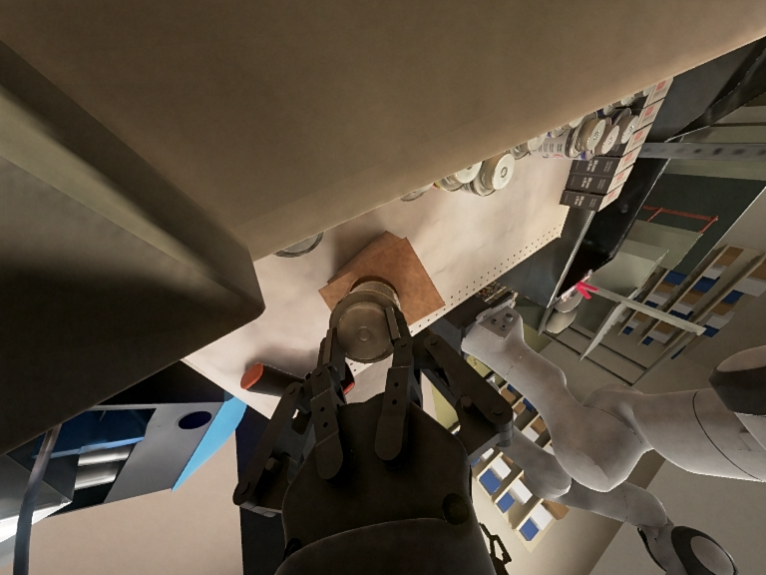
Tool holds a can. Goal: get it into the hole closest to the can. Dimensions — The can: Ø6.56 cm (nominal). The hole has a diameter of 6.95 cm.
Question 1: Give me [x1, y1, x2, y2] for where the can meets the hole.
[320, 240, 450, 370]
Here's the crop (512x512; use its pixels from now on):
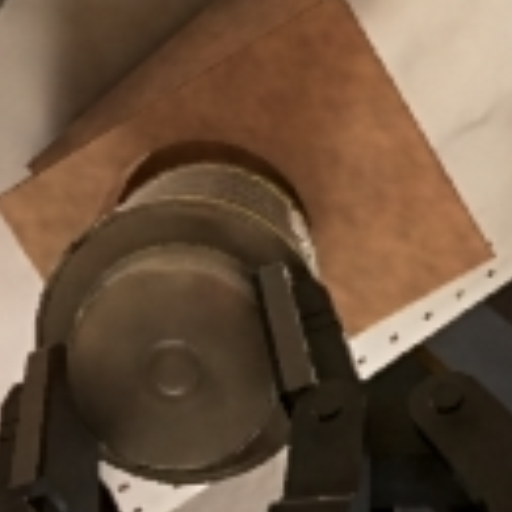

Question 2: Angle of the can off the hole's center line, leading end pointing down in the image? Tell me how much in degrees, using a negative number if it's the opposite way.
0

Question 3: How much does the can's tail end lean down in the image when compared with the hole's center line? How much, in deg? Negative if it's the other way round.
0
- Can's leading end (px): (210, 267)
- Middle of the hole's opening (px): (202, 250)
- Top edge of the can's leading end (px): (209, 161)
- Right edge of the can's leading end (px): (317, 268)
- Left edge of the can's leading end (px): (104, 266)

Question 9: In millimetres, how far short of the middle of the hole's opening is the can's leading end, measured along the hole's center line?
Unclear when looking along the axis: roughly 1 to 29 mm. A side view would settle it.
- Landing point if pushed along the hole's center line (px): (211, 263)
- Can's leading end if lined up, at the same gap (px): (200, 253)
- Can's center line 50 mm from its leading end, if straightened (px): (193, 311)
